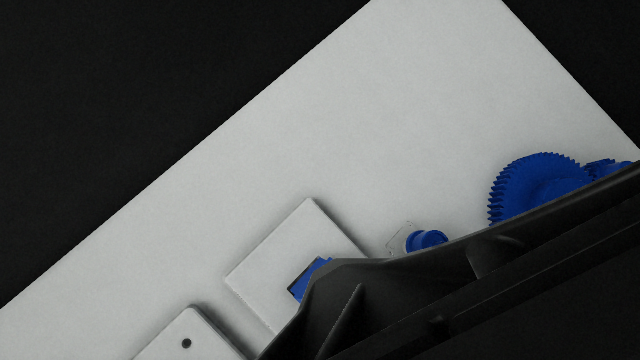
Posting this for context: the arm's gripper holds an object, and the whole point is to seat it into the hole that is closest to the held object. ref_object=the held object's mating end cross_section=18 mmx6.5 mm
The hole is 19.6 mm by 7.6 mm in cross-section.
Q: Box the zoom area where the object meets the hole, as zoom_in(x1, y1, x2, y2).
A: zoom_in(260, 220, 360, 320)
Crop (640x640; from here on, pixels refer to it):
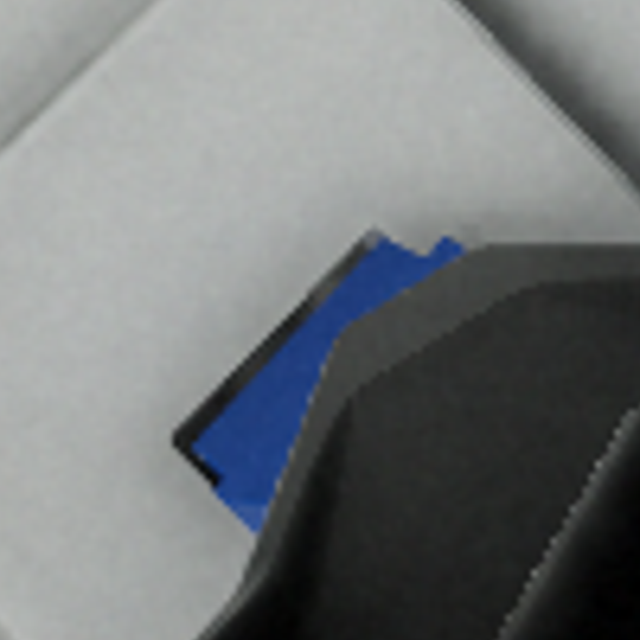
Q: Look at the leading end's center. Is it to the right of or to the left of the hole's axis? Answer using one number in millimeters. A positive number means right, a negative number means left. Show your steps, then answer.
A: Leading end at (320,373), hole at (313,371)
Gap along the axis ≈ 4.2 mm
Pushed straight in, it lands at (309,368)
Its miss has a component of 4.1 px left
Scale that way ≈ 14.9 px/mm
Offset = 4.1 / 14.9 = 0.3 mm
=> -0.3
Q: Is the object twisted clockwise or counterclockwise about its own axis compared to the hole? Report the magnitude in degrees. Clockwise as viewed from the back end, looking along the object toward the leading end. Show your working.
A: Across its leading end, its midline runs from (224,479) to (414,269)
Matched to the hole, that would run from (222,477) to (416,271)
So it's rolled about 1° counterclockwise
=> 1° counterclockwise
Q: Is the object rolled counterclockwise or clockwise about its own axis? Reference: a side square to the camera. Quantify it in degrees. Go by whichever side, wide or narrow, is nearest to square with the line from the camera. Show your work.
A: Across its leading end, its midline runs from (224,479) to (414,269)
Square to the camera, that would run from (243,494) to (396,253)
So it's rolled about 11° clockwise
=> 11° clockwise
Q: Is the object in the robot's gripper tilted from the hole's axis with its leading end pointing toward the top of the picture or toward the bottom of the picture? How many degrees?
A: Unclear from this view: somewhere between 24° up and 5° down. A closer look or another angle would help.
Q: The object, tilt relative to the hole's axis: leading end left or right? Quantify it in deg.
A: Unclear from this view: probably between 20° left and 9° right. I'd look again from closer, or from another side.
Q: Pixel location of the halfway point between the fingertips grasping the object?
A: (479,354)
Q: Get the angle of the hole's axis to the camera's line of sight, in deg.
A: 11
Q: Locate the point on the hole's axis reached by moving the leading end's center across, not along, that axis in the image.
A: (325,375)
